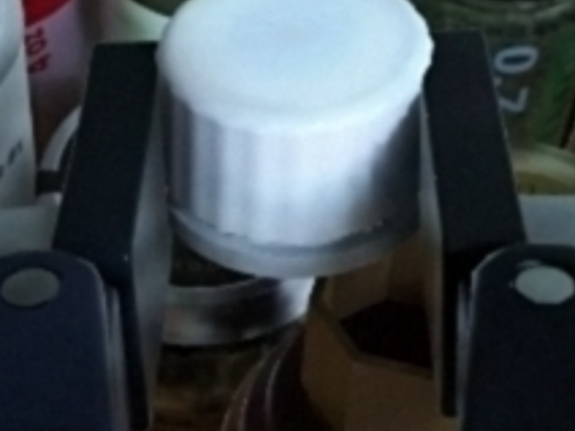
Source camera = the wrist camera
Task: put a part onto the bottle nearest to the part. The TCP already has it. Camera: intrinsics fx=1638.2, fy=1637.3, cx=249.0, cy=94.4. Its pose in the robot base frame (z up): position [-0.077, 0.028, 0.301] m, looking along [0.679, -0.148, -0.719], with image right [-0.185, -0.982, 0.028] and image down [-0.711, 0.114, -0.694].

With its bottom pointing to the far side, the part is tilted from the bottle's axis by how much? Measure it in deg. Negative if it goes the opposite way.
-7
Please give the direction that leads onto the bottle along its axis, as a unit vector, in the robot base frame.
[0.00, 0.00, -1.00]
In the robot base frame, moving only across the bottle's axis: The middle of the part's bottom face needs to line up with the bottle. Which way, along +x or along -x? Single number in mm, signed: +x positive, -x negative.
-4.3
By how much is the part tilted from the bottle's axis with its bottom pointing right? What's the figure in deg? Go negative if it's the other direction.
5
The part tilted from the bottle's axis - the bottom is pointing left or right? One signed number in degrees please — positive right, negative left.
5
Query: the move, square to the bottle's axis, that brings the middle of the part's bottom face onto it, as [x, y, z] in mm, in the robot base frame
[-4.3, -13.8, 0.0]
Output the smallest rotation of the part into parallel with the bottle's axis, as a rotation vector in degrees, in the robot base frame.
[2, -8, 0]
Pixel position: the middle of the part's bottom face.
(296, 181)
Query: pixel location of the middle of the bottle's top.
(415, 289)
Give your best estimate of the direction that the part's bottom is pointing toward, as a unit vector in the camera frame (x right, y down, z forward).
[0.04, 0.78, 0.62]
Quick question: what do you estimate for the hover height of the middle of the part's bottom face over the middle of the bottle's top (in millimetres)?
16.5
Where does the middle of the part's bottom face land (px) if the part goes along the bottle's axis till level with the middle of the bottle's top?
(289, 275)
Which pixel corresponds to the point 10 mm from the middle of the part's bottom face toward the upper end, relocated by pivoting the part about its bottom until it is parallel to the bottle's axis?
(301, 117)
